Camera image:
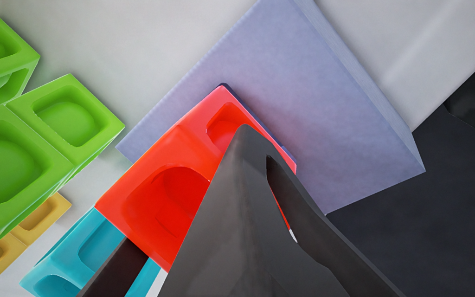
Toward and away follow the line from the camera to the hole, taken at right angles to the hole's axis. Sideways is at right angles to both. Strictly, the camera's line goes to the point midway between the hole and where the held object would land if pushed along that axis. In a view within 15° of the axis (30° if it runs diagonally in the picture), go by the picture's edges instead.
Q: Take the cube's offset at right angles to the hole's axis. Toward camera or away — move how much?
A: 2.3 mm away from the camera.
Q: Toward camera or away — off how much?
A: 2.3 mm toward the camera.
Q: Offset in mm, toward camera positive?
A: 2.3 mm
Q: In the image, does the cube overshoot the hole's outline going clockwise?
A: No.
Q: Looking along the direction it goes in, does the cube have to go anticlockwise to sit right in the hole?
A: No
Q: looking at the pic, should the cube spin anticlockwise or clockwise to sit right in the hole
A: clockwise
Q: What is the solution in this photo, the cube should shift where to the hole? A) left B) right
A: A
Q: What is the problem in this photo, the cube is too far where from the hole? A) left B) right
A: B
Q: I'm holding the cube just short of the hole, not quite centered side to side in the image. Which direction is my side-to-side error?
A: Rightward.
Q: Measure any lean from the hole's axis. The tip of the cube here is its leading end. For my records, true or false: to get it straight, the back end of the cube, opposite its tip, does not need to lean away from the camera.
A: False
